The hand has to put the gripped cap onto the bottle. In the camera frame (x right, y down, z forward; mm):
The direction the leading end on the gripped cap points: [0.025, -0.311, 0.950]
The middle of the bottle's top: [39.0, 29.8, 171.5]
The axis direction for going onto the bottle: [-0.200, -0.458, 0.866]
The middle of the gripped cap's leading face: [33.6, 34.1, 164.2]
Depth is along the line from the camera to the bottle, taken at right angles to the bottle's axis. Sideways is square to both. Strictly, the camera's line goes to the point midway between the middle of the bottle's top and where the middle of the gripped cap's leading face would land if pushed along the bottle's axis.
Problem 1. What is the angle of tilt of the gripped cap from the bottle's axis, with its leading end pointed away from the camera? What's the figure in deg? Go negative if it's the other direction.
15

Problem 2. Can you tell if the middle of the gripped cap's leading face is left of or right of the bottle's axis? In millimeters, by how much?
left, 6.3 mm

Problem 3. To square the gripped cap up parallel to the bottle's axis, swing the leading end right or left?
left
